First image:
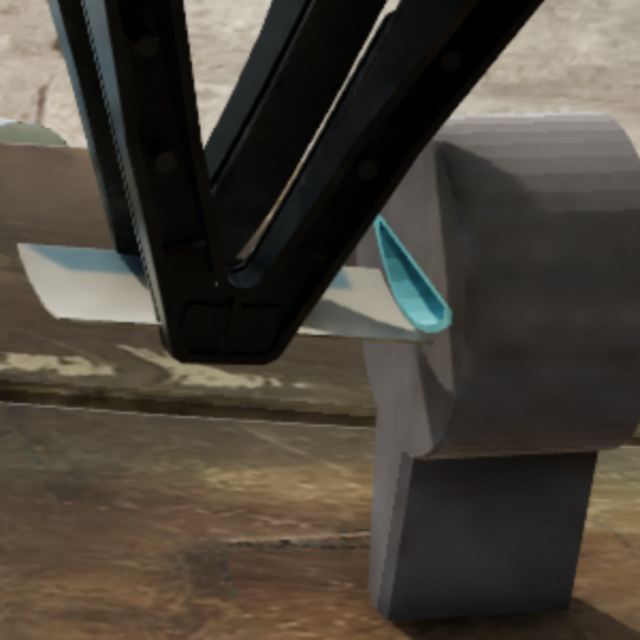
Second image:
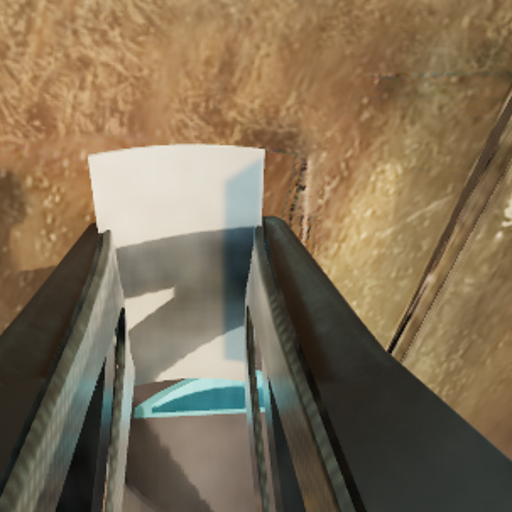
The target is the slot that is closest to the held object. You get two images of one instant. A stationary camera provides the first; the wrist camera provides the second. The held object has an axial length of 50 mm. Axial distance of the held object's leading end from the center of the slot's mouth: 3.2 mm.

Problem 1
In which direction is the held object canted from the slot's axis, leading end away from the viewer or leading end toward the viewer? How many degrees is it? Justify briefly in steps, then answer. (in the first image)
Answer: If it were straight, the held object would be seen about 71° from end-on
It's seen about 69° from end-on
Its tail end leans 71 - 69 = 2° toward the viewer, so its leading end points away from the viewer
So: Away, 2°
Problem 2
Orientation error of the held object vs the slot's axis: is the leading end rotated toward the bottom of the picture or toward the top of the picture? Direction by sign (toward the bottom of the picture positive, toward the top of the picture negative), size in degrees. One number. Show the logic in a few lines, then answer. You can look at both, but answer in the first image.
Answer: Leading end at (404, 311)
50 mm back along its center line: (36, 286)
If it were straight, that would be at (31, 326)
The difference has a component of 39.5 px toward the top of the picture
At about 7.9 px/mm, that's 39.5 / 7.9 = 5.0 mm
Its tail end leans asin(5.0 / 50) = 6° that way, so its leading end points toward the bottom of the picture
So: 6
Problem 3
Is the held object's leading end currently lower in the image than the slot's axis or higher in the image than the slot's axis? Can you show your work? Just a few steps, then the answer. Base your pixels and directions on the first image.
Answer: Leading end at (404, 311), slot at (409, 288)
Gap along the axis ≈ 3.2 mm
Pushed straight in, it lands at (427, 310)
Its miss has a component of 23.1 px toward the bottom of the picture
Scale that way ≈ 7.63 px/mm
Offset = 23.1 / 7.63 = 3.0 mm
So: Lower
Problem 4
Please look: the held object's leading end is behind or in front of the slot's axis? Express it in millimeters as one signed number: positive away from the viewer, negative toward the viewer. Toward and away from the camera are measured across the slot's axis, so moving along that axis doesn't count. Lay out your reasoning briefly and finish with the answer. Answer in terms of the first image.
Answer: The first image: leading end at (404, 311), slot at (409, 288)
The second image: leading end at (187, 381), slot at (233, 390)
Let g be the gap along the axis, d the offset away from the first image's camera, and s the offset downward in the first image
s ≈ 3.0 mm
In the first image it looks 0.8 mm out along the axis: 0.95 g + 0.32 d = 0.8
In the second image it looks -7.8 mm across the axis (right is positive): 0.87 d - 0.5 s = -7.8
Solving: g = 3.3 mm, d = -7.2 mm
So: -7.2
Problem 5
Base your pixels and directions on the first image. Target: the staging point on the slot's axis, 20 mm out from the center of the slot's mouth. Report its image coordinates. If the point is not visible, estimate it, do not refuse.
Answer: (264, 293)
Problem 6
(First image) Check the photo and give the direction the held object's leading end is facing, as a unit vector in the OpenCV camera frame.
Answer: [0.94, 0.07, 0.32]
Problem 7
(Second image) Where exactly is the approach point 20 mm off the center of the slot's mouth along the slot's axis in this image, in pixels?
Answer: (233, 303)
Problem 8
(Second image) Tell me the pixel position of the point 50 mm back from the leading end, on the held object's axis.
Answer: (176, 149)
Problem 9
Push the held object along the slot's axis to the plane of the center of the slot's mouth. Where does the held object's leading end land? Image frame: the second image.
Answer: (187, 394)
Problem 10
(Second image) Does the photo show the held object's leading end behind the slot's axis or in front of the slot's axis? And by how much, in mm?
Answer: In front, 0.6 mm
